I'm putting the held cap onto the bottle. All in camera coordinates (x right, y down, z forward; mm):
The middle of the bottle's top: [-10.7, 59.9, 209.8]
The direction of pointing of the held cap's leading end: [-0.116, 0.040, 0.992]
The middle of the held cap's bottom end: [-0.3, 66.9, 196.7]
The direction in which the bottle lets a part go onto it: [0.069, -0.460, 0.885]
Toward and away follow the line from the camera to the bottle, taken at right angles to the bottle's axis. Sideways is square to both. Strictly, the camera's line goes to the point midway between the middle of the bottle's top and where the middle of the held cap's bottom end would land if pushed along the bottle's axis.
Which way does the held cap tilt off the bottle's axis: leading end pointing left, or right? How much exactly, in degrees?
left, 7.0 degrees
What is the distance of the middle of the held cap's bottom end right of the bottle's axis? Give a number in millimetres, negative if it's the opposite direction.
+11.4
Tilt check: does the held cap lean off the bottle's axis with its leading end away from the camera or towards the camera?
away
